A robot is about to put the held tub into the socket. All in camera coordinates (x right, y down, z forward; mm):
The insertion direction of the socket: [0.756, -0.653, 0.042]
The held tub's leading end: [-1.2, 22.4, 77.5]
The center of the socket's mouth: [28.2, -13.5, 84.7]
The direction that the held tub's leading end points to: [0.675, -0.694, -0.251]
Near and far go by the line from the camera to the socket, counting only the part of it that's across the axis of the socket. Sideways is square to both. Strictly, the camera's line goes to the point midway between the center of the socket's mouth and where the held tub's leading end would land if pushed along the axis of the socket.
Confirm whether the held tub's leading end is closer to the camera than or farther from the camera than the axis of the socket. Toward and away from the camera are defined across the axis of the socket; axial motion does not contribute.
closer

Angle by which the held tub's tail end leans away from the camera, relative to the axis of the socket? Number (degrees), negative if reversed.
17

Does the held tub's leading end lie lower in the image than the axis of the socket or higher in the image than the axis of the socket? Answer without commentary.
lower

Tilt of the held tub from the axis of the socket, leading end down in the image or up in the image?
up
